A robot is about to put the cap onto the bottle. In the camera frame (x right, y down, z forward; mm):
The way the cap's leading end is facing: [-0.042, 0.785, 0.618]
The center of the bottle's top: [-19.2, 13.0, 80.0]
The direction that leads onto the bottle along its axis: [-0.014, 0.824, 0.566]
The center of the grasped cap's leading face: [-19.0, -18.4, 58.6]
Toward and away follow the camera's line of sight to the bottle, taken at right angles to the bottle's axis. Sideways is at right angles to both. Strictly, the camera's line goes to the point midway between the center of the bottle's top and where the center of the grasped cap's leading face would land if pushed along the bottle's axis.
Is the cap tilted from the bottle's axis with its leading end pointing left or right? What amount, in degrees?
0 degrees

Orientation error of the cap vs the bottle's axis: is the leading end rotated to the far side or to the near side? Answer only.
far side

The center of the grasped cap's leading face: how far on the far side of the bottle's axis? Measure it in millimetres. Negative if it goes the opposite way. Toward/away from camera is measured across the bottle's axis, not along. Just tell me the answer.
0

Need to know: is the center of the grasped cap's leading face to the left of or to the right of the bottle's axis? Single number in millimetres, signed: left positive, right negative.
0
